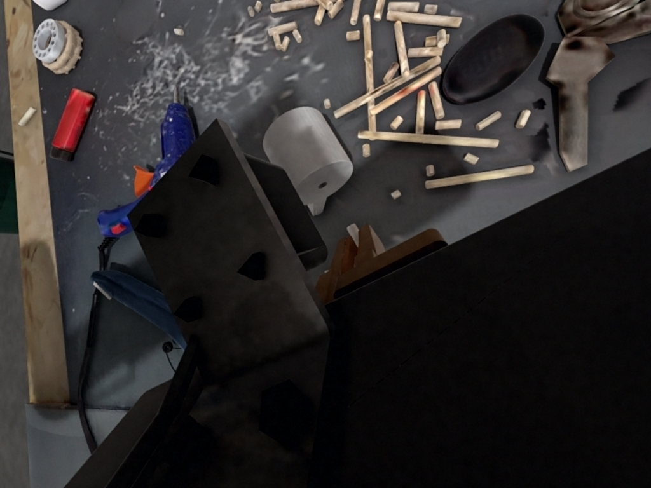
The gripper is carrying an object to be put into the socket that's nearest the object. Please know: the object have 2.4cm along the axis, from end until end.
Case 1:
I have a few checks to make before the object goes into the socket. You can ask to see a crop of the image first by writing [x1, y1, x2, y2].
[270, 130, 370, 230]
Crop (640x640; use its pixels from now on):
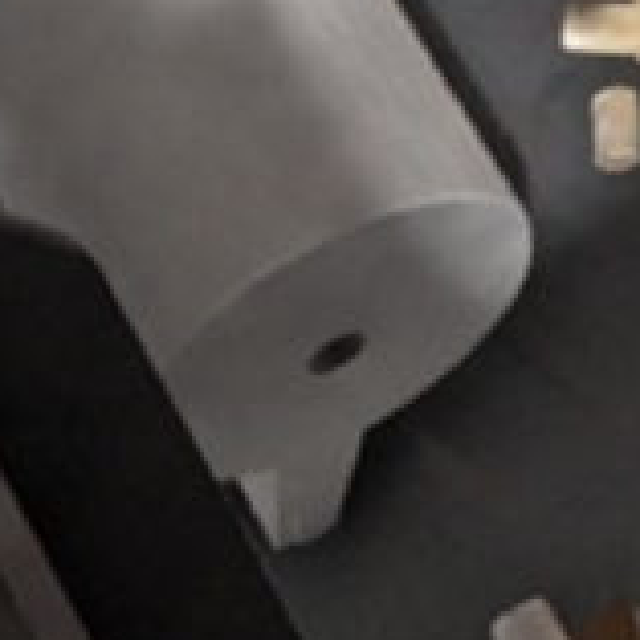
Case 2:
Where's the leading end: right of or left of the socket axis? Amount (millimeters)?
Right, 2.2 mm
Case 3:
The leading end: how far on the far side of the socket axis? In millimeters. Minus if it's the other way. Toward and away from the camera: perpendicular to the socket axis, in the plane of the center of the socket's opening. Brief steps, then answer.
Leading end at [516, 613], socket at [337, 354]
Gap along the axis ≈ 29.1 mm
Pushed straight in, it lands at [344, 314]
Its miss has a component of 29.7 px towards the camera
Scale that way ≈ 4.88 px/mm
Offset = 29.7 / 4.88 = 6.1 mm
So: -6.1
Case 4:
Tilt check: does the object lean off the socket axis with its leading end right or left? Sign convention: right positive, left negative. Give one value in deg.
1
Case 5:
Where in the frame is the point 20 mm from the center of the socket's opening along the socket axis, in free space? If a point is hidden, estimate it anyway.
[447, 547]
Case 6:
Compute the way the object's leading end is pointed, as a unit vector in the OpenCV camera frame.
[-0.45, -0.88, 0.16]
